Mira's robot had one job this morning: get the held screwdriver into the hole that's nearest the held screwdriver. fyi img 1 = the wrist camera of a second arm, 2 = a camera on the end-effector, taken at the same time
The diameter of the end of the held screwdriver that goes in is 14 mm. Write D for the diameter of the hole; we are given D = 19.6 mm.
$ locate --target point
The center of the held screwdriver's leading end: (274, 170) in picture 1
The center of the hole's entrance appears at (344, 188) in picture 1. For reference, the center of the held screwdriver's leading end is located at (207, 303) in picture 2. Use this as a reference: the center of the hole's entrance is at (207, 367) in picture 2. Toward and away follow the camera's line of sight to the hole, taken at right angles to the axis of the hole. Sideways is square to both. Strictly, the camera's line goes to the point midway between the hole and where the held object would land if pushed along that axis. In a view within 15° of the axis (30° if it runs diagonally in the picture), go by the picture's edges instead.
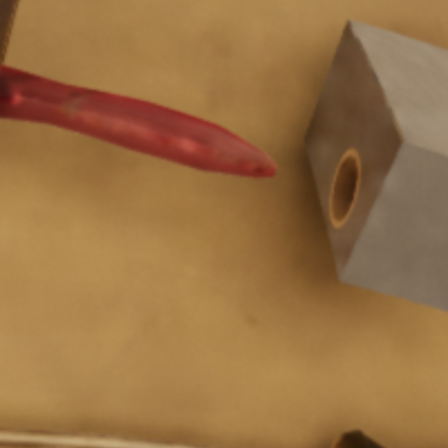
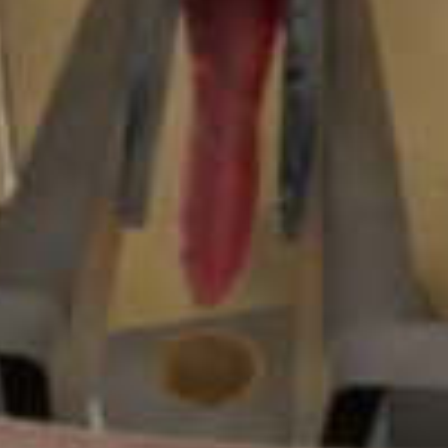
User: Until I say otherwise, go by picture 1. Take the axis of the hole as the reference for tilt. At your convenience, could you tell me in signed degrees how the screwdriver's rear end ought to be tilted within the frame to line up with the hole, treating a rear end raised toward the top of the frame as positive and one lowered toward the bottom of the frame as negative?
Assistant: -9.5°
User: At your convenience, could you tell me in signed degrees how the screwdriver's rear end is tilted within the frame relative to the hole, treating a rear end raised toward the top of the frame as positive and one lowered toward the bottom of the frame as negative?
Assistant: +9.5°
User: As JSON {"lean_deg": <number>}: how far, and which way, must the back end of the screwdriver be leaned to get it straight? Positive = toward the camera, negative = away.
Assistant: {"lean_deg": -3.8}
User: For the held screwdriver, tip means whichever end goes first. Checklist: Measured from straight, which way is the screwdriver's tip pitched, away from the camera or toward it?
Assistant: The tip is pitched 3.8° away from the camera.
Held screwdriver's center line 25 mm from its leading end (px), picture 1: (178, 137)
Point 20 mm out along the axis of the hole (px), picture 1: (267, 170)
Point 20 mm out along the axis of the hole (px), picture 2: (206, 297)
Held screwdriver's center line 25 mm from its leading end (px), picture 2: (214, 219)
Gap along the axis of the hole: 18 mm
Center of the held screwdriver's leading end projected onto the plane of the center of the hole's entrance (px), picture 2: (208, 367)
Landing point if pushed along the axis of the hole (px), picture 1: (344, 187)
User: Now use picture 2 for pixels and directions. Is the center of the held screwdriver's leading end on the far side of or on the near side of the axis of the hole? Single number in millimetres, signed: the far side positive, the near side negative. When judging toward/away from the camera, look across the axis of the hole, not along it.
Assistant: 0
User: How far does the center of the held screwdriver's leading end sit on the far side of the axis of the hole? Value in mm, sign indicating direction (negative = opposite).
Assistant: 0
